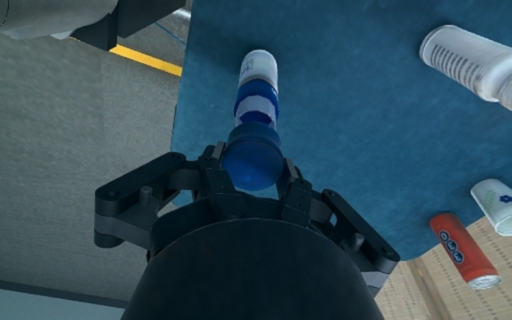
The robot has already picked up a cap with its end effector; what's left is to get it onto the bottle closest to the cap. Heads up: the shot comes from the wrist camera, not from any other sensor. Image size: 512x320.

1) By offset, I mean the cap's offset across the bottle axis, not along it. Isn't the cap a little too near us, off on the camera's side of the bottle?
No

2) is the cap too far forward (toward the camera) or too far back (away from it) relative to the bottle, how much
too far back, 3.1 mm

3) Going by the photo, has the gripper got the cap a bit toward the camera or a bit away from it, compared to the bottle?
A bit away from the camera, 3.1 mm.

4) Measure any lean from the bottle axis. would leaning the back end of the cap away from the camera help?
yes
